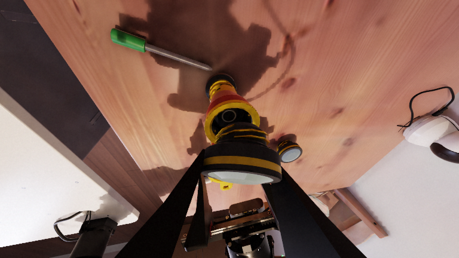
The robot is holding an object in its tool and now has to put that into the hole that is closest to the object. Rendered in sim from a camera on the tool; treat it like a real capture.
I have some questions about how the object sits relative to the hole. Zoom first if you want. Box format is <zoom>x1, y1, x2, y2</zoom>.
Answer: <zoom>100, 50, 280, 230</zoom>
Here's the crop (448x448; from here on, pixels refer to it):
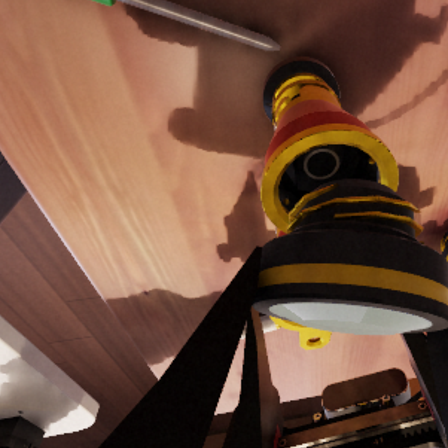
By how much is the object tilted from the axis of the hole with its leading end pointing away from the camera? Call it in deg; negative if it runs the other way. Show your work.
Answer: If it were straight, the object would be seen about 43° from end-on
It's seen about 63° from end-on
Its tail end leans 63 - 43 = 20° away from the camera, so its leading end points towards the camera
=> -20
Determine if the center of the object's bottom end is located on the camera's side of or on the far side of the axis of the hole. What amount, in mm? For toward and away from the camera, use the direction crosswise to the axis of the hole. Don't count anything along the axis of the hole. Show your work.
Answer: Leading end at x=355, y=200, hole at x=331, y=193
Gap along the axis ≈ 21.8 mm
Pushed straight in, it lands at x=340, y=162
Its miss has a component of 25.7 px towards the camera
Scale that way ≈ 2.11 px/mm
Offset = 25.7 / 2.11 = 12.2 mm
=> 12.2 mm to the camera's side
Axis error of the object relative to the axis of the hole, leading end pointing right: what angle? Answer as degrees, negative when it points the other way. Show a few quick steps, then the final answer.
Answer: Leading end at x=355, y=200
30 mm back along its center line: x=349, y=299
If it were straight, that would be at x=385, y=279
The difference has a component of 41.4 px left
At about 3.89 px/mm, that's 41.4 / 3.89 = 10.6 mm
Its tail end leans asin(10.6 / 30) = 21° that way, so its leading end points right
=> 21
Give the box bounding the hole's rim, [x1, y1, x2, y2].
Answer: [274, 143, 386, 232]
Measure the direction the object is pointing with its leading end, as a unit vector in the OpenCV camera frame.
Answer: [0.10, -0.88, 0.46]
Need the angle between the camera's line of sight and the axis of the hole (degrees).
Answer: 40
